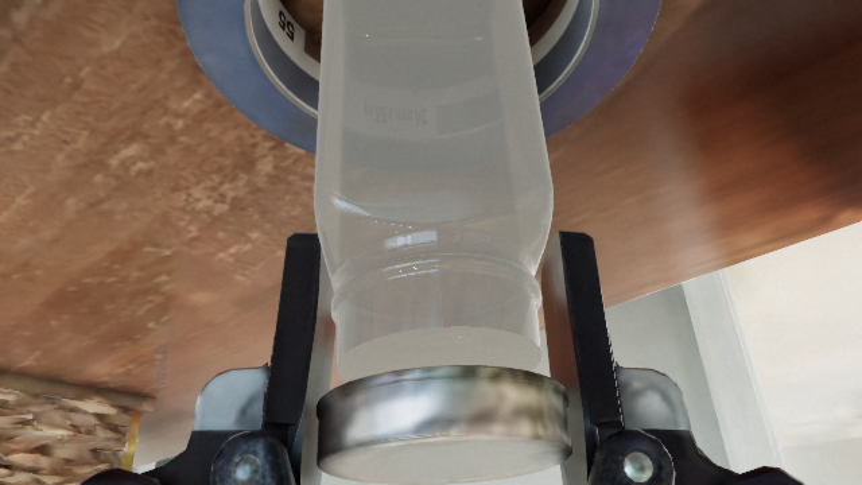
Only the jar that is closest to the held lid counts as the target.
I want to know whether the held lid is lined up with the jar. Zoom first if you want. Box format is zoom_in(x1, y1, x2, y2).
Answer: zoom_in(240, 145, 580, 485)
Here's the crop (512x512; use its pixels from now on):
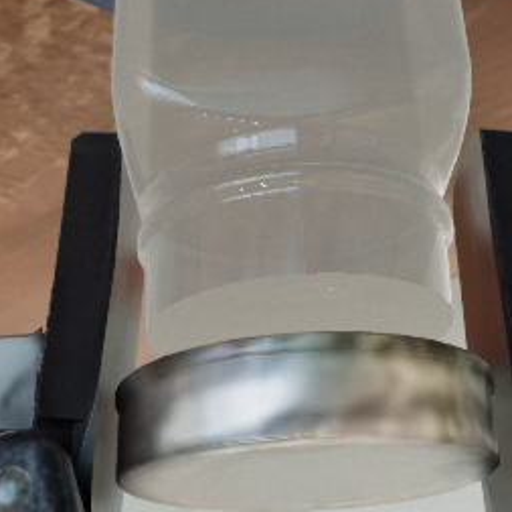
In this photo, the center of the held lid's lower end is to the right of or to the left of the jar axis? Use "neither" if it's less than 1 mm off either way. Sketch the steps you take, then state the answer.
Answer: Leading end at (304, 390), jar at (300, 334)
Gap along the axis ≈ 5.0 mm
Pushed straight on, it lands at (301, 349)
Its miss has a component of 0.8 px to the right
Scale that way ≈ 8.25 px/mm
Offset = 0.8 / 8.25 = 0.1 mm
Answer: neither
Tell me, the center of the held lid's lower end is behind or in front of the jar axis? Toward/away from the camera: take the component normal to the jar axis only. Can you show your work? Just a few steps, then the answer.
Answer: Leading end at (304, 390), jar at (300, 334)
Gap along the axis ≈ 5.0 mm
Pushed straight on, it lands at (301, 349)
Its miss has a component of 15.8 px away from the viewer
Scale that way ≈ 2.61 px/mm
Offset = 15.8 / 2.61 = 6.1 mm
Answer: Behind
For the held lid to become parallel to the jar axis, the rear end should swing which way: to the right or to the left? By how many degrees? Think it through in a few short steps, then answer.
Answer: Leading end at (304, 390)
10 mm back along its center line: (308, 476)
If it were straight, that would be at (308, 476)
The difference has a component of 0.5 px to the left
At about 8.61 px/mm, that's 0.5 / 8.61 = 0.1 mm
Its rear end leans asin(0.1 / 10) = 1° that way, so its leading end points to the right
Answer: Right, 1°
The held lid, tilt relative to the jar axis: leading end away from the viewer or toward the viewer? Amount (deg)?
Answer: 0°
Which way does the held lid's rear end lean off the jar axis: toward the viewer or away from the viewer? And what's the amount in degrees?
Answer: 0°
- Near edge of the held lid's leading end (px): (300, 328)
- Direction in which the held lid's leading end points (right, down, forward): [-0.04, -0.87, 0.50]
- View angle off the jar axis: 72°
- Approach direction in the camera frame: [-0.05, -0.87, 0.50]
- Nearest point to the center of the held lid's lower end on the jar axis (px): (302, 376)
